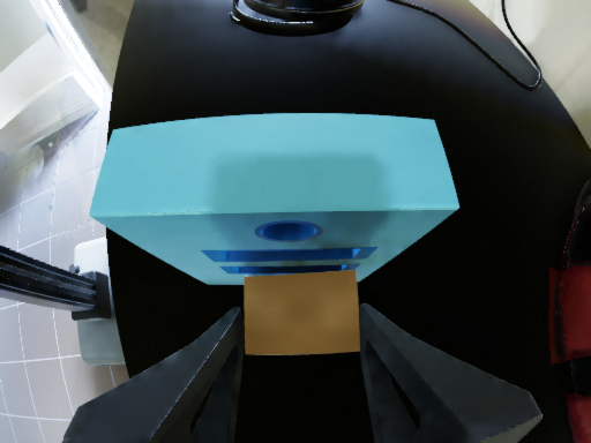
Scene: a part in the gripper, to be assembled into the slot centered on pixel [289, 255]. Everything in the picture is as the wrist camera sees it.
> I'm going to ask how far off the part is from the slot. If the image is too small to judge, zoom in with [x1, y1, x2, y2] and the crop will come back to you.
[160, 180, 400, 420]
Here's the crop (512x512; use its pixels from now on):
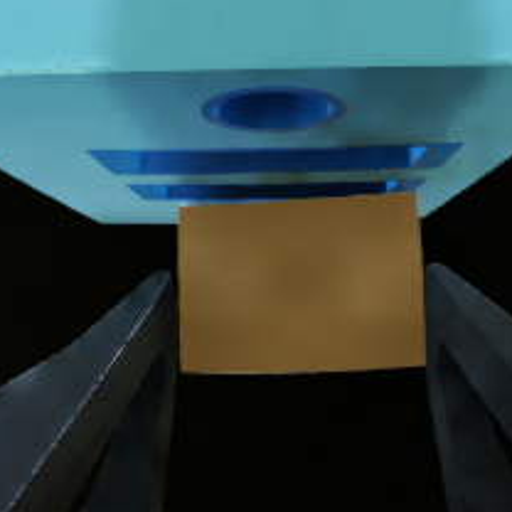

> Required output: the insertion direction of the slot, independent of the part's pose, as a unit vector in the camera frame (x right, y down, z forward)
[-0.02, -0.94, 0.35]

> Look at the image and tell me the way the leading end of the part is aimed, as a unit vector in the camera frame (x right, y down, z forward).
[-0.04, -0.94, 0.34]

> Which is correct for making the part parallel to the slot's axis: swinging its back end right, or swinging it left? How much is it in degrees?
Left, 0.8°

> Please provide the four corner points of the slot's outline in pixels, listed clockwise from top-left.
(121, 152), (428, 146), (410, 167), (141, 172)

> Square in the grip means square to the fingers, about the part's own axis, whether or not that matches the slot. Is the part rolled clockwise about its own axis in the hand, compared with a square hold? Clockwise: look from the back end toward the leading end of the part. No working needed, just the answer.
No

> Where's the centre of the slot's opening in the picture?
(275, 161)

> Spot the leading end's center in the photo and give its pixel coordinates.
(298, 204)

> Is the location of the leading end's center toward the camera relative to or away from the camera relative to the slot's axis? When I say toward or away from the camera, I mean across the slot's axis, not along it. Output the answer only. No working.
Away

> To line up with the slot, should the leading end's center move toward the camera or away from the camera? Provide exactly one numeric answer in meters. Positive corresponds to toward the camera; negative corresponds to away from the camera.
0.0218

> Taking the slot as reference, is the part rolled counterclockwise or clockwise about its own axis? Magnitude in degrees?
Counterclockwise, 8.7°

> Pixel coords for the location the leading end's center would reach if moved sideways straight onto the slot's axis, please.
(276, 183)

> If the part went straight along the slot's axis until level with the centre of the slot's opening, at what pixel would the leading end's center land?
(297, 185)
